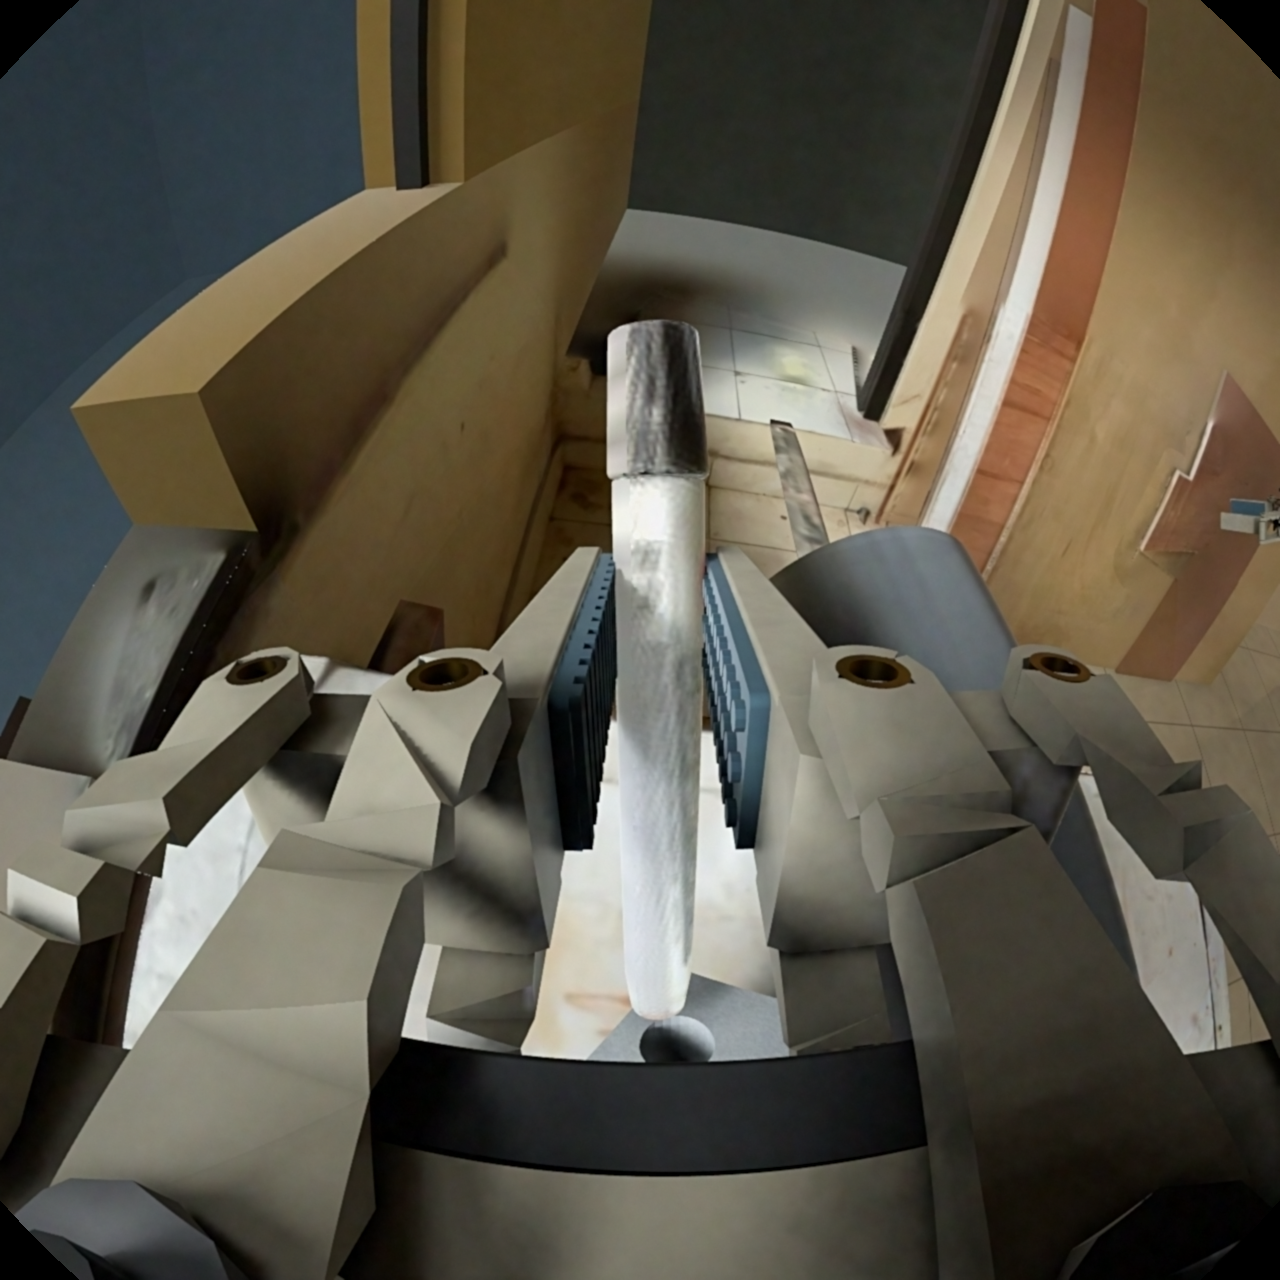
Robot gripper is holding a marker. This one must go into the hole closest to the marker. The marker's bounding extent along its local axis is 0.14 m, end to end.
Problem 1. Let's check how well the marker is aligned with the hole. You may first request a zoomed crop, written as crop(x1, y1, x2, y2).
crop(500, 830, 840, 1170)
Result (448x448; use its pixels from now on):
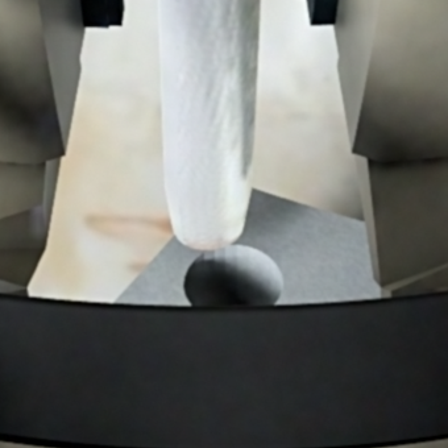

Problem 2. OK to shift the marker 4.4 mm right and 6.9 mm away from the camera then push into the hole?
Not yet. That move goes the wrong way. Shift the marker 4.4 mm right and 6.9 mm toward the camera. Then slide it straight in.

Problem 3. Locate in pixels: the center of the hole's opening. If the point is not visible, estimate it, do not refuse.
(232, 281)

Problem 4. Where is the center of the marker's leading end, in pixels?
(206, 227)

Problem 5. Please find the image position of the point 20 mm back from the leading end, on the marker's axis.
(207, 148)

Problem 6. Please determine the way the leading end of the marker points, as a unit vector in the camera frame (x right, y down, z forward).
[0.01, 0.98, 0.21]

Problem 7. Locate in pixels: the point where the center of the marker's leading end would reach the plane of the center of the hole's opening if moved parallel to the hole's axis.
(207, 254)
